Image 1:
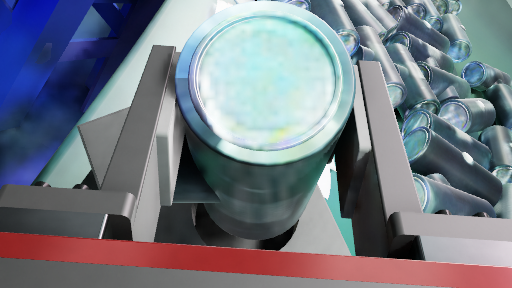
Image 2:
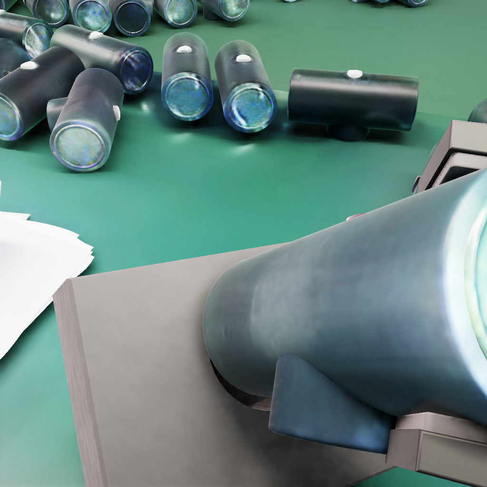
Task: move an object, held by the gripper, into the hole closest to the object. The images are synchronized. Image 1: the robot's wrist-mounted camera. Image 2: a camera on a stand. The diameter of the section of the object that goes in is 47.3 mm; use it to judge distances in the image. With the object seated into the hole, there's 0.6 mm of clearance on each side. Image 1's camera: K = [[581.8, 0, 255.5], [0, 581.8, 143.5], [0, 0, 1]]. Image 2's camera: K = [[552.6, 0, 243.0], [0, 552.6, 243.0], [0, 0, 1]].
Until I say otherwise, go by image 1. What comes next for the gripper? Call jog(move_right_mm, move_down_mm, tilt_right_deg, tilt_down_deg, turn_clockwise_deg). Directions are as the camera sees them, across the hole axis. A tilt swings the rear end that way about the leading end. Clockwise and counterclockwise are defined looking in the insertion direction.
jog(-3.8, 7.0, 1, 0, 0)
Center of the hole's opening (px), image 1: [246, 206]
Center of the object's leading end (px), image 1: [255, 186]
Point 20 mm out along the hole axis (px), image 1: [247, 195]
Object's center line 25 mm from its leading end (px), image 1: [256, 170]
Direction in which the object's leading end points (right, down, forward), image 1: [-0.03, 0.33, 0.94]
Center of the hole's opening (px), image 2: [270, 340]
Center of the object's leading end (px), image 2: [265, 324]
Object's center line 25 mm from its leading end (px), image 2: [302, 320]
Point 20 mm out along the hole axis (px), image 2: [298, 338]
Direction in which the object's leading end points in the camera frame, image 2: [-0.40, 0.18, 0.90]
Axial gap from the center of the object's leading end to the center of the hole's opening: 8.6 mm
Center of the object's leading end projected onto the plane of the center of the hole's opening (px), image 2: [255, 326]
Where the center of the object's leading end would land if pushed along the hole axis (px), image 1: [254, 191]
